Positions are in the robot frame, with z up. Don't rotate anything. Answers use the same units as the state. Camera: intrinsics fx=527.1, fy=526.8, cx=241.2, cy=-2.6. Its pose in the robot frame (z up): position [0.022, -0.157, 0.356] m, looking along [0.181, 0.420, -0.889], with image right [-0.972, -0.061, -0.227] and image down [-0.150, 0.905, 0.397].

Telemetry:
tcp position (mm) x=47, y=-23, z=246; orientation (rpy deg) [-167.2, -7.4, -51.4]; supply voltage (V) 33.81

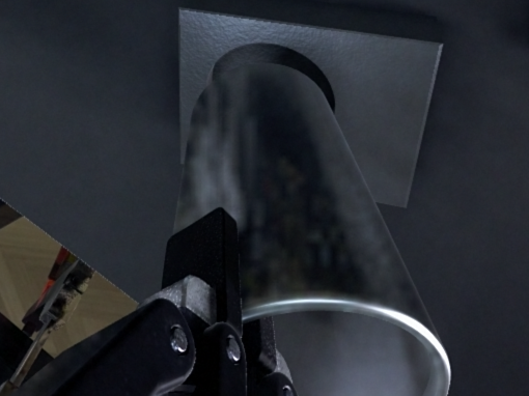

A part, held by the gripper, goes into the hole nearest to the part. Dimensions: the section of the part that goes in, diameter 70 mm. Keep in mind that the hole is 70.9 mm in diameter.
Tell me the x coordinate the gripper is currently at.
47 mm
